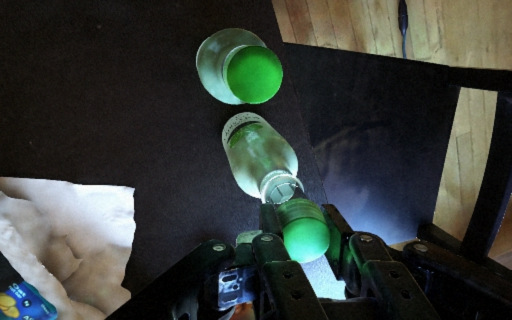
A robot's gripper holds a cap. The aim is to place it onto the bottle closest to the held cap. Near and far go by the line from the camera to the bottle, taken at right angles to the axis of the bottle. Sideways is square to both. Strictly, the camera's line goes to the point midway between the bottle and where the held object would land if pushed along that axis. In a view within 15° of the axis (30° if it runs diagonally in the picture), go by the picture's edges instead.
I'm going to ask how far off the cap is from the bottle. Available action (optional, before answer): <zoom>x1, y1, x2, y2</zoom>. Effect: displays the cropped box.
<zoom>240, 180, 340, 280</zoom>
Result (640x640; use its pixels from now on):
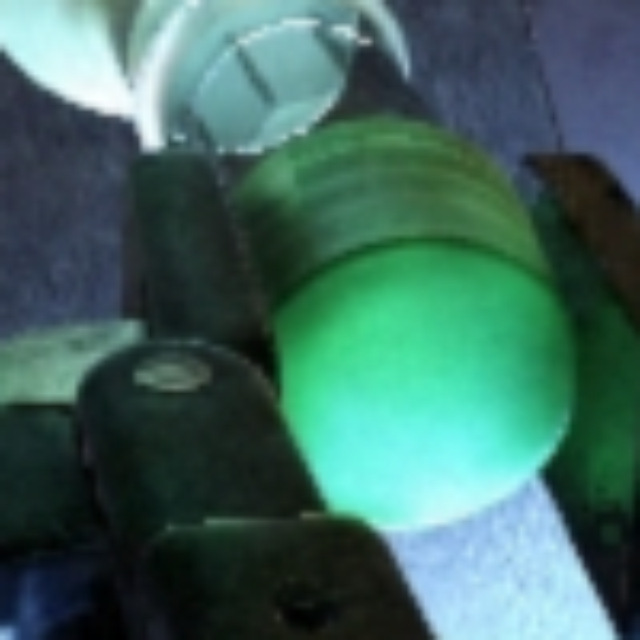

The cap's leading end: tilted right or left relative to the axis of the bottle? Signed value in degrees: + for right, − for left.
8

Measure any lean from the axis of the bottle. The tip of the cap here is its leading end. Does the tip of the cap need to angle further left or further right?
Further left

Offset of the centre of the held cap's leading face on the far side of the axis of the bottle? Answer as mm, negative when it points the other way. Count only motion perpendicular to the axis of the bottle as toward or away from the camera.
2

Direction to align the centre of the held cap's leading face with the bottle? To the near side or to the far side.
Near side

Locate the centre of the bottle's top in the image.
(331, 184)

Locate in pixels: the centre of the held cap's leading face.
(368, 258)

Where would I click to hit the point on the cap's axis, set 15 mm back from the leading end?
(404, 368)

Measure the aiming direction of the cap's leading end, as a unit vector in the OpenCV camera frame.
[-0.06, -0.36, 0.93]

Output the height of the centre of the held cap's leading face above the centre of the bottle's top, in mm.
9 mm

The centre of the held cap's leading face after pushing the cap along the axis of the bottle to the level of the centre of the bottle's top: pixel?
(336, 205)
